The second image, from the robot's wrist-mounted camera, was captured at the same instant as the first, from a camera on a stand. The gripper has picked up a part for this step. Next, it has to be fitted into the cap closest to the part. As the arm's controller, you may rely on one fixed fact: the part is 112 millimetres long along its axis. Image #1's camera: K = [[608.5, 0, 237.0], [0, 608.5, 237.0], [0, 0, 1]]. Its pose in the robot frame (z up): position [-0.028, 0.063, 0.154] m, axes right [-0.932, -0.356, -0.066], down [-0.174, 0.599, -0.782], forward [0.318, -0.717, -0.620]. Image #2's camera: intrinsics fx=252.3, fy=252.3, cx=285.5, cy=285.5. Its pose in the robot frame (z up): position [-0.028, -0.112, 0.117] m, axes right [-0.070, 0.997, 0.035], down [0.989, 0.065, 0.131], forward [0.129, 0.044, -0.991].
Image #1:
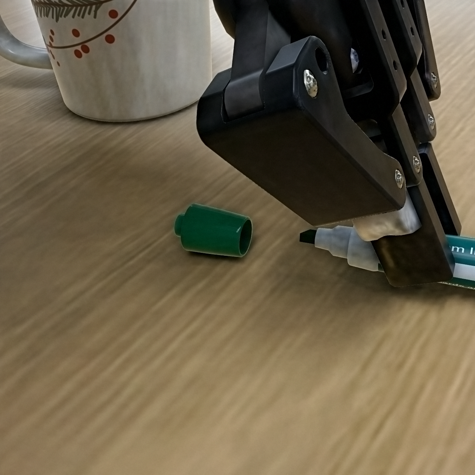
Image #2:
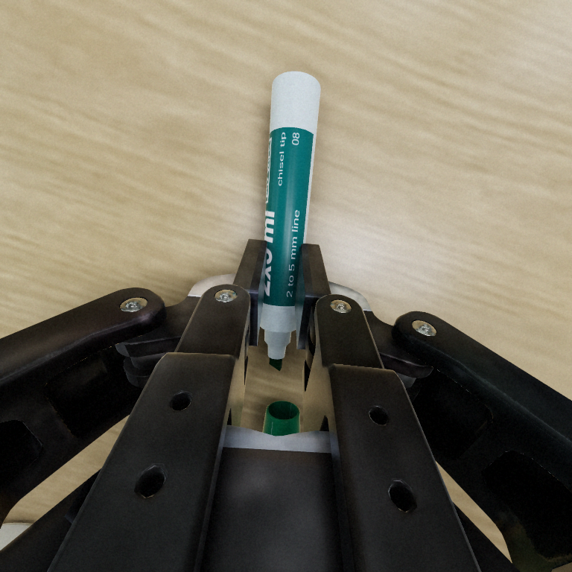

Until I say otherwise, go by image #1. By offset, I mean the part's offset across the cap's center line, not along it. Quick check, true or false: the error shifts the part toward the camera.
False
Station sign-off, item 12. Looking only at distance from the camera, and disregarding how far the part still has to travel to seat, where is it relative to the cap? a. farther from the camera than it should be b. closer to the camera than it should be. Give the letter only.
a
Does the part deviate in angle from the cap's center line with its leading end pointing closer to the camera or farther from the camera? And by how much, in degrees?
1.1° farther
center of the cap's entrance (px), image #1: (245, 237)
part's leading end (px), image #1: (300, 235)
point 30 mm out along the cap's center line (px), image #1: (322, 251)
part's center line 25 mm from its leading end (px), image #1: (367, 247)
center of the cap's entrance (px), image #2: (283, 409)
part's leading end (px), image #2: (277, 369)
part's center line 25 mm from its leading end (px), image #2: (281, 313)
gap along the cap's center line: 20.7 mm
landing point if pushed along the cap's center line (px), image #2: (274, 412)
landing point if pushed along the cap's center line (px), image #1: (248, 226)
